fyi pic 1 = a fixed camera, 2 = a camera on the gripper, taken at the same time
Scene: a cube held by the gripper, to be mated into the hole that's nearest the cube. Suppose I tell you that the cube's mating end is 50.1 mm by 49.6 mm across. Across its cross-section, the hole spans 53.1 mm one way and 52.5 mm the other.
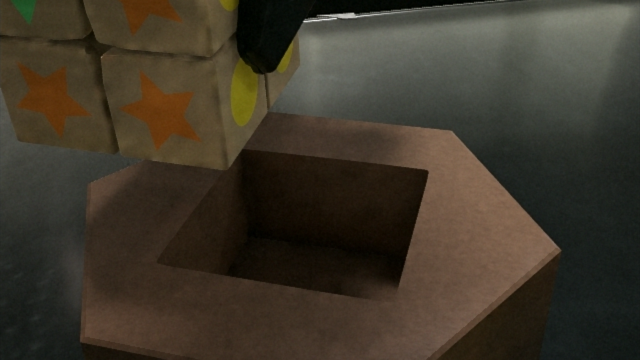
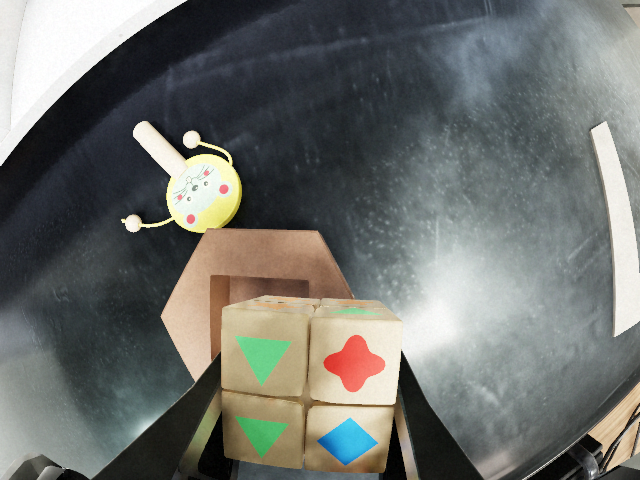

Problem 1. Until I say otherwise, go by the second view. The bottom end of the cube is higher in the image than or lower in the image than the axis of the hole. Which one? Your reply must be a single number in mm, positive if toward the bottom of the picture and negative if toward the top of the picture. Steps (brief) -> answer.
Leading end at (318, 354), hole at (256, 328)
Gap along the axis ≈ 22.9 mm
Pushed straight in, it lands at (321, 339)
Its miss has a component of 9.0 px toward the bottom of the picture
Scale that way ≈ 1.89 px/mm
Offset = 9.0 / 1.89 = 4.8 mm
Answer: +4.8
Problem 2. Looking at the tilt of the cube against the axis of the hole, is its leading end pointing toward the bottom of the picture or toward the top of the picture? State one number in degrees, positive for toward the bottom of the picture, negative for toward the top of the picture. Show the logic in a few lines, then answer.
Leading end at (318, 354)
50 mm back along its center line: (305, 403)
If it were straight, that would be at (305, 409)
The difference has a component of 6.2 px toward the top of the picture
At about 3.07 px/mm, that's 6.2 / 3.07 = 2.0 mm
Its tail end leans asin(2.0 / 50) = 2° that way, so its leading end points toward the bottom of the picture
Answer: +2
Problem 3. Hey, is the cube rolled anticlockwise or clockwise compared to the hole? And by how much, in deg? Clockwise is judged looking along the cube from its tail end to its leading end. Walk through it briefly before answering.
Across its leading end, its midline runs from (262, 349) to (375, 356)
Matched to the hole, that would run from (262, 349) to (376, 355)
So it's rolled about 1° clockwise
Answer: 1° clockwise
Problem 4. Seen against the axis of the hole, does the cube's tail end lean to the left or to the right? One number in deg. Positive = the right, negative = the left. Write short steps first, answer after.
Leading end at (318, 354)
50 mm back along its center line: (305, 403)
If it were straight, that would be at (305, 409)
The difference has a component of 0.4 px to the right
At about 3.65 px/mm, that's 0.4 / 3.65 = 0.1 mm
Its tail end leans asin(0.1 / 50) = 0° that way
Answer: 0
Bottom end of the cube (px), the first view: (170, 105)
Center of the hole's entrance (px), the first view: (304, 212)
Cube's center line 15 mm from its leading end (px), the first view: (160, 45)
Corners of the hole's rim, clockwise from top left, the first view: (241, 147), (430, 169), (393, 304), (153, 263)
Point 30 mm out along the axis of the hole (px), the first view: (300, 97)
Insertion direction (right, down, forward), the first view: [0.02, 0.85, 0.53]
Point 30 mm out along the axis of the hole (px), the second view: (238, 344)
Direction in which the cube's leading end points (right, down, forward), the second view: [0.06, 0.09, 0.99]
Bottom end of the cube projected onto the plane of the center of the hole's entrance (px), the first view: (182, 186)
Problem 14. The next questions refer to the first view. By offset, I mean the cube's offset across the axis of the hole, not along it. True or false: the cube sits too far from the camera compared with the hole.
True
